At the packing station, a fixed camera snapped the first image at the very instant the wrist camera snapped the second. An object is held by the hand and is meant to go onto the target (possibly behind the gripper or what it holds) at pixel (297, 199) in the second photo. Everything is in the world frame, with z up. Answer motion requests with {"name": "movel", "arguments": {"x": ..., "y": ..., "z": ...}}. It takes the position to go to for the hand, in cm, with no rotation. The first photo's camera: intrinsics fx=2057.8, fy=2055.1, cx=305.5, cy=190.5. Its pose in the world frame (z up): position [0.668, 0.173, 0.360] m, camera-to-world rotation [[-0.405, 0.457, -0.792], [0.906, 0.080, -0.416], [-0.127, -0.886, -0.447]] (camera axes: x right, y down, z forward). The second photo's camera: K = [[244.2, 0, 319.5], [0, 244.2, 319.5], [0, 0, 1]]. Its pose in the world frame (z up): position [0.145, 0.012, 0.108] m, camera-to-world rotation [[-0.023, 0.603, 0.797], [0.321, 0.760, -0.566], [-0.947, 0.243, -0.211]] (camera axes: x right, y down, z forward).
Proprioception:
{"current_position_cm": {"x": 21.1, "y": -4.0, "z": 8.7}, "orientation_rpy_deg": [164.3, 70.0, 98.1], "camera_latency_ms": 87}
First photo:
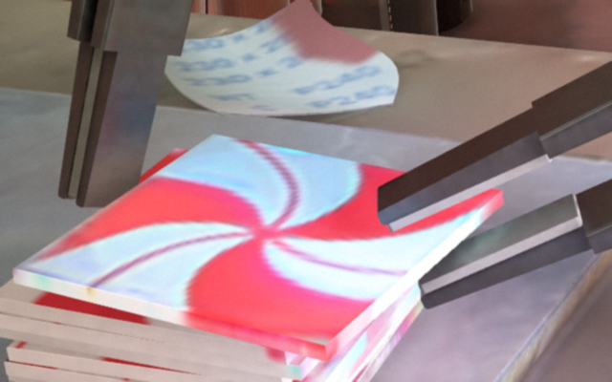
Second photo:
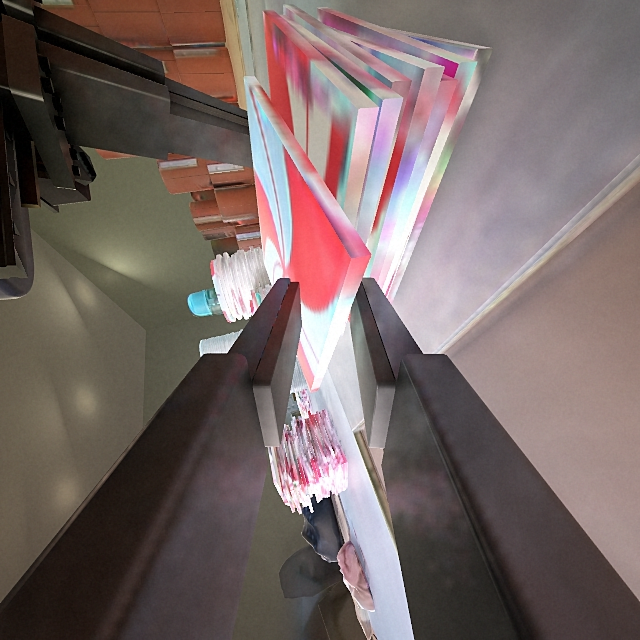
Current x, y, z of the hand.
{"x": 21.1, "y": -4.0, "z": 8.7}
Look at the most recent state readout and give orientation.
[164.3, 70.0, 98.1]
